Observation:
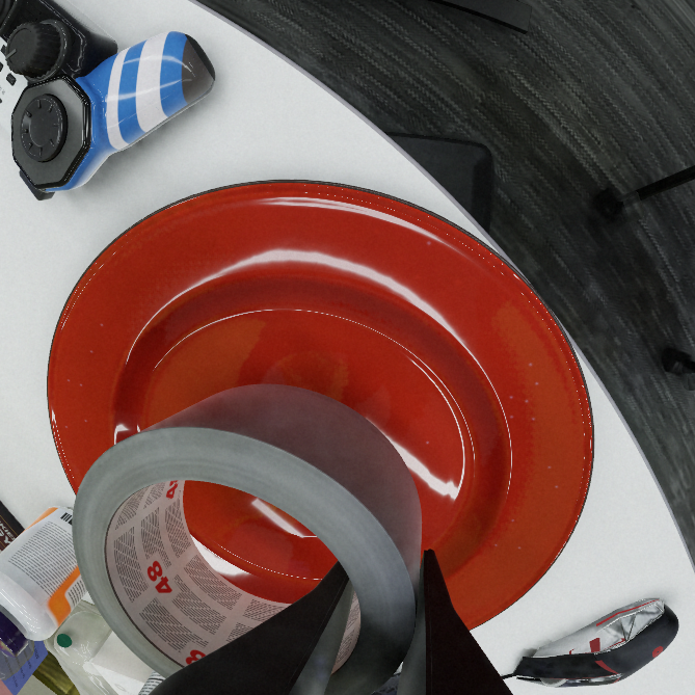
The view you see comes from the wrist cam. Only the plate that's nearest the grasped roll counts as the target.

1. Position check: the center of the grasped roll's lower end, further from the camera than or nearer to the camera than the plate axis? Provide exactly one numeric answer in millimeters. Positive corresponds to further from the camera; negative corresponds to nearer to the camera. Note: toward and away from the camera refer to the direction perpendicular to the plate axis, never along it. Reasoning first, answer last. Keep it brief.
Leading end at (275, 523), plate at (283, 505)
Gap along the axis ≈ 26.5 mm
Pushed straight in, it lands at (294, 479)
Its miss has a component of 27.9 px nearer to the camera
Scale that way ≈ 1.73 px/mm
Offset = 27.9 / 1.73 = 16.1 mm
So: -16.1
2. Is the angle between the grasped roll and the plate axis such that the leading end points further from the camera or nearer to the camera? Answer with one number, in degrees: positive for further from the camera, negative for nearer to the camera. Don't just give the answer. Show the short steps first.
If it were straight, the grasped roll would be seen about 48° from end-on
It's seen about 35° from end-on
Its back end leans 48 - 35 = 13° nearer to the camera, so its leading end points further from the camera
So: 13
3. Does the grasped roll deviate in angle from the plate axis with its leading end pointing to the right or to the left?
right
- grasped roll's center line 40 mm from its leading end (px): (230, 589)
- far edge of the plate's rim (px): (227, 629)
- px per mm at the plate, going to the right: 2.3
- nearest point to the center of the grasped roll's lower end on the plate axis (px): (264, 549)
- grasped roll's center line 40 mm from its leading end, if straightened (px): (235, 610)
